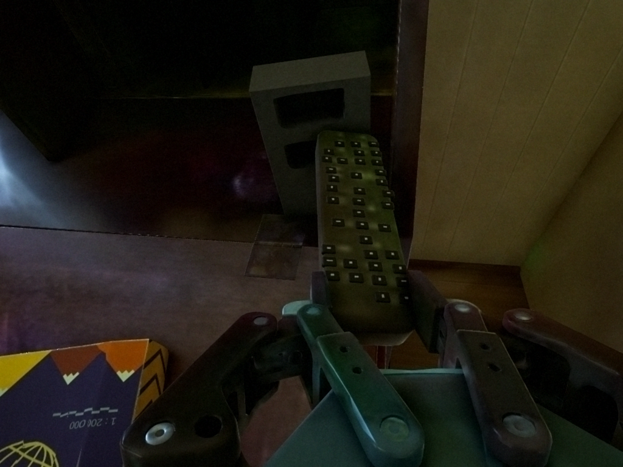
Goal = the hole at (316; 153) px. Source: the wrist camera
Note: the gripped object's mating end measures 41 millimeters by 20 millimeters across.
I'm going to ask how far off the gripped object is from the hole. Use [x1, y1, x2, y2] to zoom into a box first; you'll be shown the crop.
[230, 20, 530, 320]
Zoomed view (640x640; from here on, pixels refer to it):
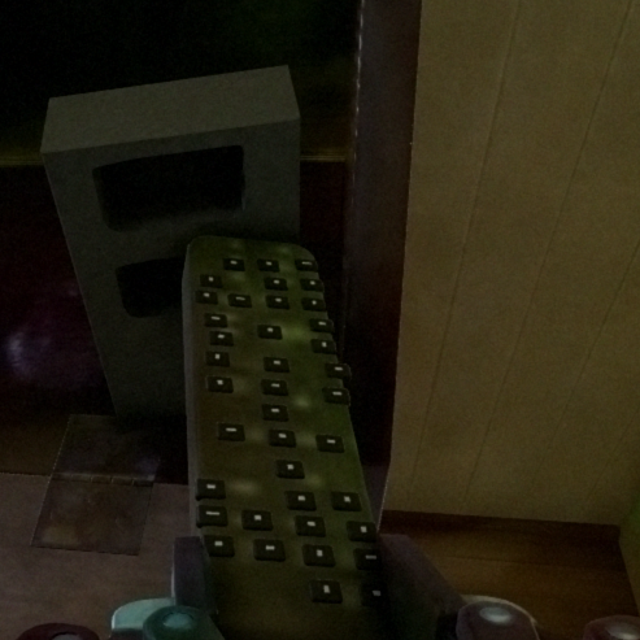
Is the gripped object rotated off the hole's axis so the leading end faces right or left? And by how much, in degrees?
0°
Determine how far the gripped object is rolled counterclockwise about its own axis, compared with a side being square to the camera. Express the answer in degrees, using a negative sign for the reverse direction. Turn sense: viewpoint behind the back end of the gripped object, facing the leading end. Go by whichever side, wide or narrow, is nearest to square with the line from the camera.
-18
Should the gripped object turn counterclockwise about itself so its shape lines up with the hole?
yes
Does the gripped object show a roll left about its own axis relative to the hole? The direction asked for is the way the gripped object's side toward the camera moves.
no
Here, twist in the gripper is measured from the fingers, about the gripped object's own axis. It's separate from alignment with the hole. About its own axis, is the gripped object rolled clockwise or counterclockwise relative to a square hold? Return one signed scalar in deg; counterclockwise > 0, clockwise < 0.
-6
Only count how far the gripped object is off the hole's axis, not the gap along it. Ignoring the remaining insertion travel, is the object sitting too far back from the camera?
No.
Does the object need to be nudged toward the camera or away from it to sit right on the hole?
Away from it
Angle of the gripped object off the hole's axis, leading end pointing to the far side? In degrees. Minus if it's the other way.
+1
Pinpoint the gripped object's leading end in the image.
(245, 260)
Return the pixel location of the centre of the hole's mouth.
(185, 285)
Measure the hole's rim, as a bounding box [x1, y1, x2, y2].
[113, 248, 252, 319]
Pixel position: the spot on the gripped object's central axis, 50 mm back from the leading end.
(258, 367)
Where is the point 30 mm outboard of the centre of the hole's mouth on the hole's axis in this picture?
(187, 346)
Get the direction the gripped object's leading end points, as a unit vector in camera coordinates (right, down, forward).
[-0.02, -0.78, 0.63]
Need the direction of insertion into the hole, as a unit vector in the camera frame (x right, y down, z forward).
[-0.02, -0.79, 0.62]
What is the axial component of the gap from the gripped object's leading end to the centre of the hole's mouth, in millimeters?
2.1 mm
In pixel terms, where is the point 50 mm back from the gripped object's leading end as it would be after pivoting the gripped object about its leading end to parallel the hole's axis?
(258, 369)
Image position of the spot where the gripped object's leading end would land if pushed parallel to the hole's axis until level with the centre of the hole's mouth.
(244, 256)
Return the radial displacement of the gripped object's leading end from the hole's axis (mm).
22.7 mm
